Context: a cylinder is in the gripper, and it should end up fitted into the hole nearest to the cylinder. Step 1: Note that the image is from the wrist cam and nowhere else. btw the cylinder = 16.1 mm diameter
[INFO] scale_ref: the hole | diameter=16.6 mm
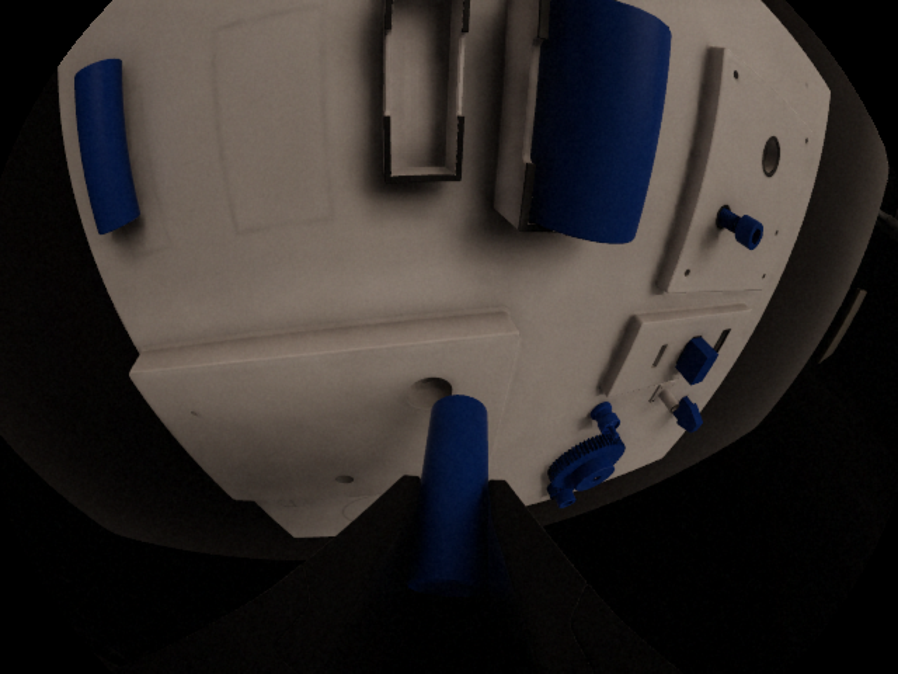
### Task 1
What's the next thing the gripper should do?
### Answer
Tilt the cylinder's back end 15.0° right and 7.4° farther from the camera, pivoting on its leading end. Shift the cylinder 8 mm left and 15 mm farther from the camera. Then slide it straight in.
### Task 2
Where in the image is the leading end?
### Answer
(459, 413)
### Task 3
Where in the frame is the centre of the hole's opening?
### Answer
(429, 394)
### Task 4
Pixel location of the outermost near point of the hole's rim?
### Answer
(425, 378)
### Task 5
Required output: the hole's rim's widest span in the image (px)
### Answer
46 px
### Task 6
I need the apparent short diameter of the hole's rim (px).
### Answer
30 px
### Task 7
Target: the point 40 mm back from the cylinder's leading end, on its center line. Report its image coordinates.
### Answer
(449, 548)
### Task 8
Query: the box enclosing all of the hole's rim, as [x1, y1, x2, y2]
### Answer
[406, 378, 452, 408]
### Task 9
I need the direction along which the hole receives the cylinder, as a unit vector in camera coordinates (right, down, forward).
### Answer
[-0.21, -0.62, 0.76]
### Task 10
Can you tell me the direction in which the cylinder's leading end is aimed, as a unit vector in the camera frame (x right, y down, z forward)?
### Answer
[0.07, -0.56, 0.82]
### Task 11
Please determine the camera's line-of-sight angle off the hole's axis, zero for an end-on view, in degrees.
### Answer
49.4°
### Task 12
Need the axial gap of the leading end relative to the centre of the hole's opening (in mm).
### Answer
22 mm
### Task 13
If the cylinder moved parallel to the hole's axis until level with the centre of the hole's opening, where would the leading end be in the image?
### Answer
(443, 361)
